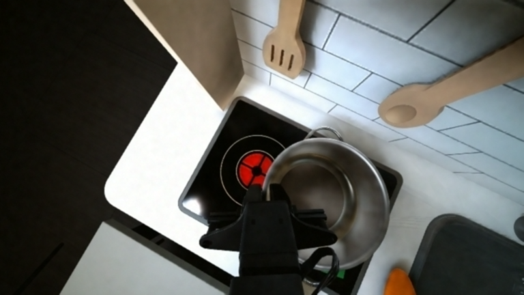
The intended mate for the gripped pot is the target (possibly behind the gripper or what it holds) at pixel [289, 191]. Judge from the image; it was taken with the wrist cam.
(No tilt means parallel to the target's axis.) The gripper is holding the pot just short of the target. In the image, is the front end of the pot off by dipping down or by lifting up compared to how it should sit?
down
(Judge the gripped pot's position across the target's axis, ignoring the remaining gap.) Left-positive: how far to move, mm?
21.9 mm
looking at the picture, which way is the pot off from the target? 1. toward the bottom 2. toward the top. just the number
1
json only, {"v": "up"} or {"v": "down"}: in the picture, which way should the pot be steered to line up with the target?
{"v": "up"}
